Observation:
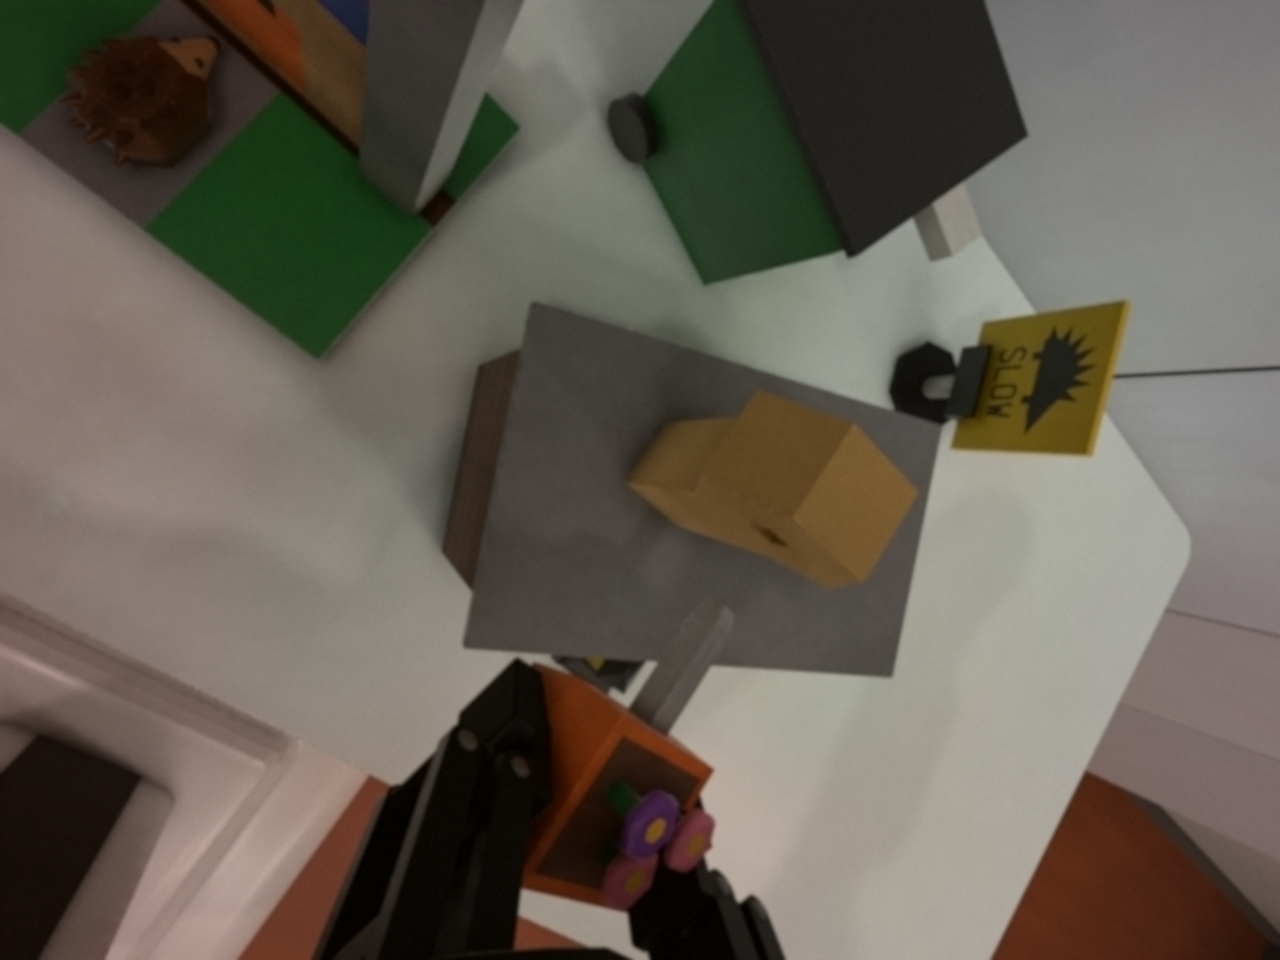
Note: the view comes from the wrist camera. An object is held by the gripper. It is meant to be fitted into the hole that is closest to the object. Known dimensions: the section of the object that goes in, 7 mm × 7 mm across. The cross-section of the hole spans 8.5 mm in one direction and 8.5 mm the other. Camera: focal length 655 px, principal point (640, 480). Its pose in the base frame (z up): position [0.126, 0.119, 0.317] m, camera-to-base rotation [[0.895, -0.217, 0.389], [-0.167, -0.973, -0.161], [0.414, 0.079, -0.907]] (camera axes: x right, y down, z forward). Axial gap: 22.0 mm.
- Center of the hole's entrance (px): (769, 535)
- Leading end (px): (722, 605)
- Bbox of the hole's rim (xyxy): [747, 522, 790, 548]
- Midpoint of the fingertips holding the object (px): (583, 749)
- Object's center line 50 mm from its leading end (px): (582, 823)
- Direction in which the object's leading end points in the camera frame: [0.57, -0.79, 0.22]
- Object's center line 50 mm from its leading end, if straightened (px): (582, 820)
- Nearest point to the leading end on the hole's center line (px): (718, 612)
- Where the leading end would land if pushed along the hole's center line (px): (778, 519)
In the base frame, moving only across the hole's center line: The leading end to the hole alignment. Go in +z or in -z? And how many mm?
-z, 14.2 mm
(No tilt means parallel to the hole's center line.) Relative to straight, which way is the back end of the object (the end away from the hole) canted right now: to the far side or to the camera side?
Camera side
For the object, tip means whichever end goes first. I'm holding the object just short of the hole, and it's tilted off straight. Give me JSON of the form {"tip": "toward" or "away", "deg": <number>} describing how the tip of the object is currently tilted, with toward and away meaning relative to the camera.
{"tip": "away", "deg": 2}
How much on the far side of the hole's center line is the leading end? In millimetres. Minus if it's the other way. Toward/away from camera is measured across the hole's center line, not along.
-17.3
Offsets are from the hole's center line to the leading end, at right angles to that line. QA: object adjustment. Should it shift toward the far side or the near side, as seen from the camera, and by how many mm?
Far side, 17.3 mm
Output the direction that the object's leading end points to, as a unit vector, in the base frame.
[0.77, 0.64, -0.03]
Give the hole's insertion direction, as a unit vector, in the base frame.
[0.76, 0.65, 0.00]
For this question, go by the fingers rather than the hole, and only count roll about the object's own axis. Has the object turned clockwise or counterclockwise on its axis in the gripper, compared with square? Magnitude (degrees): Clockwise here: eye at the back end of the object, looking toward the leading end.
Clockwise, 20°
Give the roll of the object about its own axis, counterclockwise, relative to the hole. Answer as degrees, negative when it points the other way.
-19
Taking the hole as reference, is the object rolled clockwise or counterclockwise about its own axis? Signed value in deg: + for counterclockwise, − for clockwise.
-19
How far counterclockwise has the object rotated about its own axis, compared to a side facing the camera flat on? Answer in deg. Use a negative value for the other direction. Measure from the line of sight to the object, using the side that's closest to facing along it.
36
